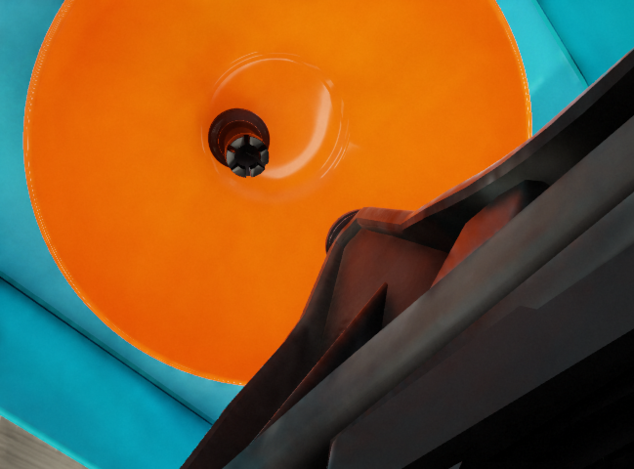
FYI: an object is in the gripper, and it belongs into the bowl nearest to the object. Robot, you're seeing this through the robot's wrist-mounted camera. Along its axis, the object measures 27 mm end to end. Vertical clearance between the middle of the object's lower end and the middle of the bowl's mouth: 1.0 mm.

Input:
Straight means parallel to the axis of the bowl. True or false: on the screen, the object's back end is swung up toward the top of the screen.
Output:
True
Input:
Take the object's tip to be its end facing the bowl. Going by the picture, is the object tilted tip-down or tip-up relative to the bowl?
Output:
tip-down
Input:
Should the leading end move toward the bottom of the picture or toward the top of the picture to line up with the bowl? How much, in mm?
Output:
18.7 mm up
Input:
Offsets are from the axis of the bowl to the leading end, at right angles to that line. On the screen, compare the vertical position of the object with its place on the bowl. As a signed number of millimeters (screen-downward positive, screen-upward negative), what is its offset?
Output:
+18.7 mm
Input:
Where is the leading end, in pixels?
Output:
[359, 242]
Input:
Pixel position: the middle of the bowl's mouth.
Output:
[308, 169]
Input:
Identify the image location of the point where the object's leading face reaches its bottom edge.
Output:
[360, 277]
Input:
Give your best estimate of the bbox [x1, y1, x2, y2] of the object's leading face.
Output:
[324, 207, 393, 277]
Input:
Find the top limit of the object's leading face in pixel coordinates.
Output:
[358, 207]
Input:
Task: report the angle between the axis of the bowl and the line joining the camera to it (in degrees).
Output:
18
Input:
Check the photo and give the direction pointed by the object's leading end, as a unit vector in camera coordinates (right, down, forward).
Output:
[-0.32, -0.27, 0.91]
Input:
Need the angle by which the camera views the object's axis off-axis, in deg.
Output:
24
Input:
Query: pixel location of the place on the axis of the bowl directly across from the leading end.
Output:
[309, 170]
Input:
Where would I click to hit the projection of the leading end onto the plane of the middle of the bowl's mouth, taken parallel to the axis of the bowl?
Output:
[358, 241]
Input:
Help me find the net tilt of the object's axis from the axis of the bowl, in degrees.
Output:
4
